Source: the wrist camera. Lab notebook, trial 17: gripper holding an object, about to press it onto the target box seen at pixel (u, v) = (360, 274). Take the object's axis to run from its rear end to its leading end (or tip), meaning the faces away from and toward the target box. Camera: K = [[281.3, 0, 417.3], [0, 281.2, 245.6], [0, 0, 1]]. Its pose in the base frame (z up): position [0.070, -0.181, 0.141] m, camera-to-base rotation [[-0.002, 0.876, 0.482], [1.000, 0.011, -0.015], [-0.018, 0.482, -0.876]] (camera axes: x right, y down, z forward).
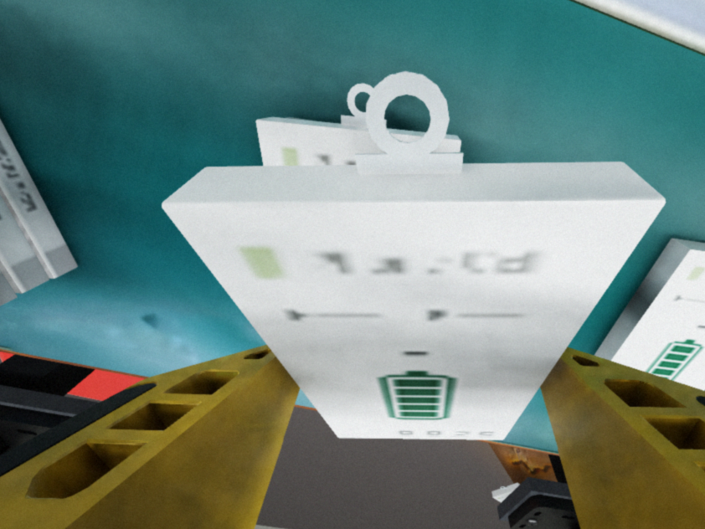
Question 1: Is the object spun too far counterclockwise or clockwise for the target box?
Counterclockwise
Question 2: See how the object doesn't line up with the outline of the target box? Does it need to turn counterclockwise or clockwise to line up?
clockwise
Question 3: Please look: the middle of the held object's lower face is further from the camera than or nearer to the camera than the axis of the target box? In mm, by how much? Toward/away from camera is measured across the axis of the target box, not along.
8.4 mm nearer
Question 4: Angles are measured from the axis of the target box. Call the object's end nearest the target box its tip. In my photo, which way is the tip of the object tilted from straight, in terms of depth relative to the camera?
Toward the camera
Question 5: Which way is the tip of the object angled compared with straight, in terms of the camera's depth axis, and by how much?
Toward the camera, 13°
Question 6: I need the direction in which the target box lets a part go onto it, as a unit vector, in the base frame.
[0.00, 0.00, -1.00]
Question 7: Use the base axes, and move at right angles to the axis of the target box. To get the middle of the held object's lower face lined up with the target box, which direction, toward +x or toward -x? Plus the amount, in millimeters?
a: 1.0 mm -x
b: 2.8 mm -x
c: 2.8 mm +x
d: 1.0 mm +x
c
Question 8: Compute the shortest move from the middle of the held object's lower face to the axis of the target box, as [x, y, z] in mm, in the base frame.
[2.8, -28.9, 0.0]
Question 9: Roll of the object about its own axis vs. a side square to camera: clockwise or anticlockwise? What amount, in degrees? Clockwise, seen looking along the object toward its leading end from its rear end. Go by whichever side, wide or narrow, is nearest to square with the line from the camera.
2° anticlockwise
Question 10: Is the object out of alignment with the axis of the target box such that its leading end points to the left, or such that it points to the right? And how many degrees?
3° left
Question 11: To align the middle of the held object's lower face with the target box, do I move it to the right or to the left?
left
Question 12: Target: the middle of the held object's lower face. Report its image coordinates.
(417, 342)
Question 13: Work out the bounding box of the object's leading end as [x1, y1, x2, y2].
[204, 160, 624, 409]
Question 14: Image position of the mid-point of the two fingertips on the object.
(417, 354)
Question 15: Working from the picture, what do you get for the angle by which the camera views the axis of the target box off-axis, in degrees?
37
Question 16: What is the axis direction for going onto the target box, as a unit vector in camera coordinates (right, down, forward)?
[0.02, -0.48, 0.88]
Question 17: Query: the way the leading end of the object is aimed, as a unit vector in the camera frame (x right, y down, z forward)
[0.02, -0.68, 0.74]
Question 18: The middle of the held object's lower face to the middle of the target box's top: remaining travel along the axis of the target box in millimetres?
44.7 mm
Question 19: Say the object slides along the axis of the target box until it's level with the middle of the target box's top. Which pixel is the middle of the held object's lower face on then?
(419, 270)
